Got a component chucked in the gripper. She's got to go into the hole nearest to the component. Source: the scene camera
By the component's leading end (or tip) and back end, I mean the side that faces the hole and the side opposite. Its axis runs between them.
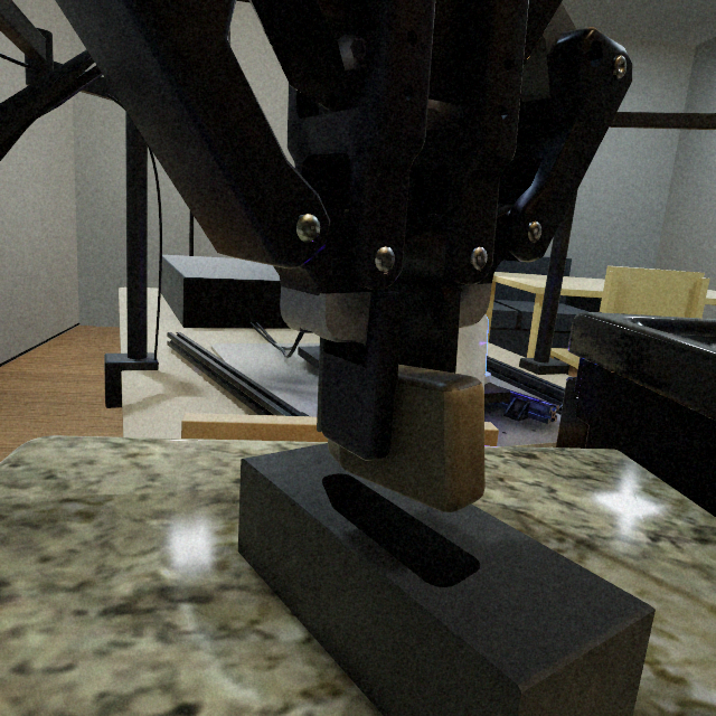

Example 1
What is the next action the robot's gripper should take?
Tilt the component's back end 7 degrees to the right and 6 degrees toward the viewer, pivoting on its leading end. Shift the component 0.6 mm to the left and 0.6 mm toward the viewer. Then push it straight in.
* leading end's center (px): [389, 478]
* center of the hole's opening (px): [383, 520]
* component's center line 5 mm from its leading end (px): [388, 458]
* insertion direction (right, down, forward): [-0.07, 0.97, 0.22]
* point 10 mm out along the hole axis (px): [386, 483]
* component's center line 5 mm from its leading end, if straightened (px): [391, 459]
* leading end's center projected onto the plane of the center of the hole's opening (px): [385, 519]
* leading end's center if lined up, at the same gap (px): [386, 479]
